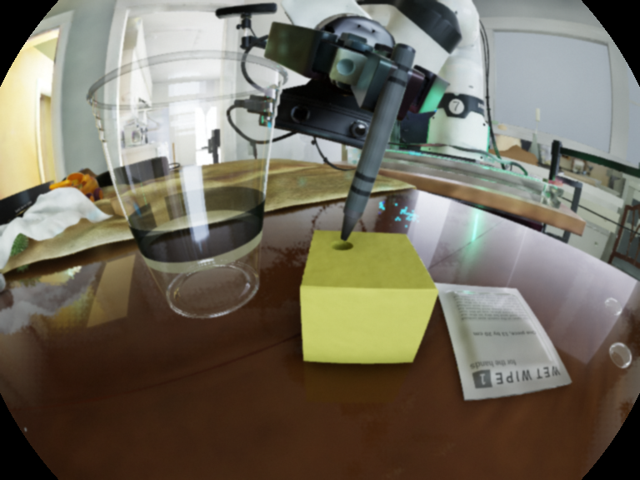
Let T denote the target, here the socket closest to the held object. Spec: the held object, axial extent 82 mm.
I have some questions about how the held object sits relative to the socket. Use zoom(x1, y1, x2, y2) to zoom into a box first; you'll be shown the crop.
zoom(300, 170, 400, 270)
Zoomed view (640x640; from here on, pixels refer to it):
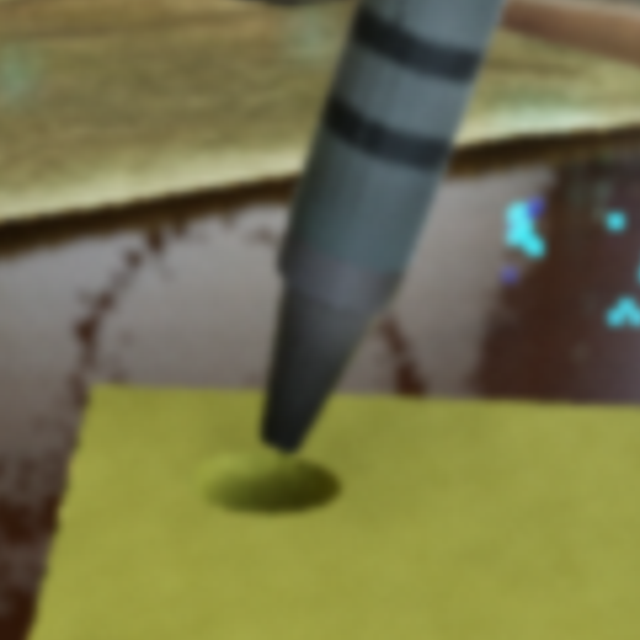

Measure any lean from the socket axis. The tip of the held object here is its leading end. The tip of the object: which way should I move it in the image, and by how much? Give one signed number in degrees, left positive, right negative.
-15°

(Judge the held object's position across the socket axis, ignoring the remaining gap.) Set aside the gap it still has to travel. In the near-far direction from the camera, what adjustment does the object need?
Move it nearer the camera.

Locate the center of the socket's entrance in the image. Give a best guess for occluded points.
x=264, y=483

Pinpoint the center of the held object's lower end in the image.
x=277, y=447

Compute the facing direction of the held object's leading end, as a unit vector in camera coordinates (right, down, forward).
[-0.26, 0.85, 0.45]

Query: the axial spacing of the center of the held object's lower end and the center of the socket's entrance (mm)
1.5 mm

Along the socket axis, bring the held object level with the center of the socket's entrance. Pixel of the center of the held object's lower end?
x=276, y=467
